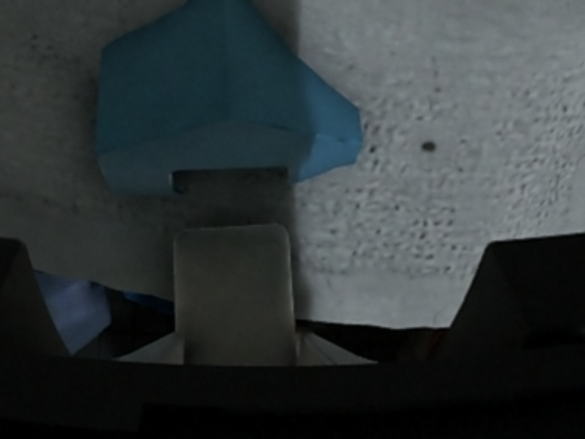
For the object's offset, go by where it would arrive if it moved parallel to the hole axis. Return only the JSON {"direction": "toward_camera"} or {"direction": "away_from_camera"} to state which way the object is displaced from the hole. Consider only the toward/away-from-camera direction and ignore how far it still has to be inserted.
{"direction": "away_from_camera"}
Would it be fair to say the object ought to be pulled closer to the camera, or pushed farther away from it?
pulled
